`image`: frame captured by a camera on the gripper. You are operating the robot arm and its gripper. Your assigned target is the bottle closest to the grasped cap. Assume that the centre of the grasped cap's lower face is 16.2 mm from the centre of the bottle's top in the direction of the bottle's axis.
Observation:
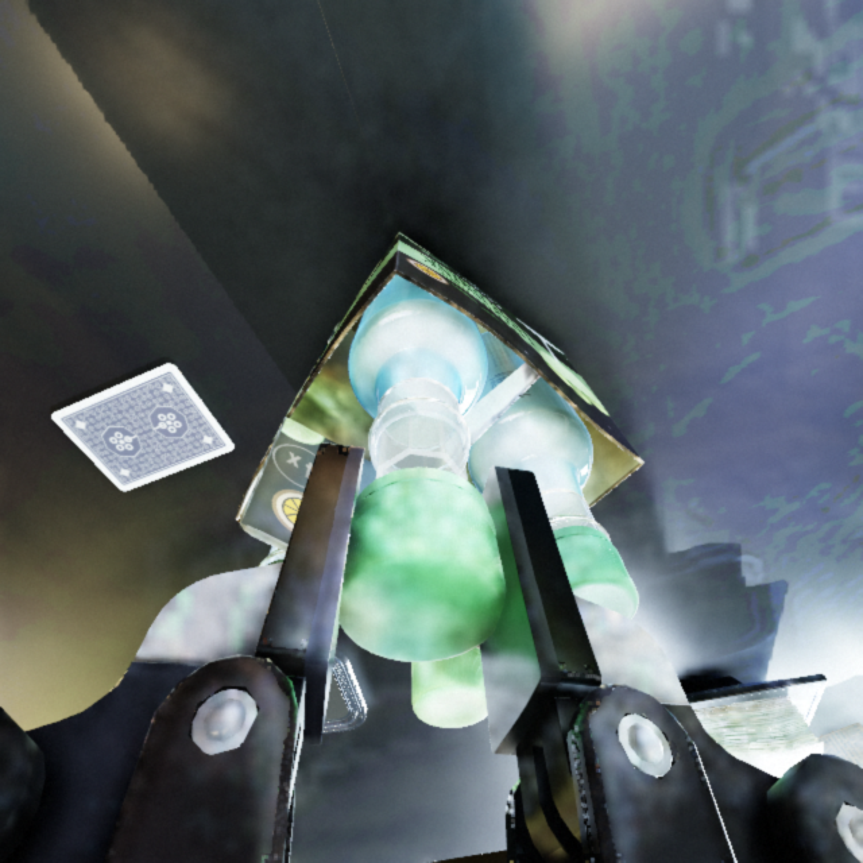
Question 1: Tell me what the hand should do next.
Shift the grasped cap 4.3 mm away from the viewer. Then push it straight on.

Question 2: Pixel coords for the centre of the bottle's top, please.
(420, 487)

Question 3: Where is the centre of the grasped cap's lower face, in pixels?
(419, 524)

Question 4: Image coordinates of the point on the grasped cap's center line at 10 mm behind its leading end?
(420, 566)

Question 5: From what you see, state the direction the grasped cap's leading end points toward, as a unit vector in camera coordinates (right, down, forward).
[-0.03, -0.50, 0.86]

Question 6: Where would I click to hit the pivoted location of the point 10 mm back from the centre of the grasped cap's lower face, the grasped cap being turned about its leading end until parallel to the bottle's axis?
(420, 566)

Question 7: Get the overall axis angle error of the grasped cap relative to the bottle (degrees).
0.2
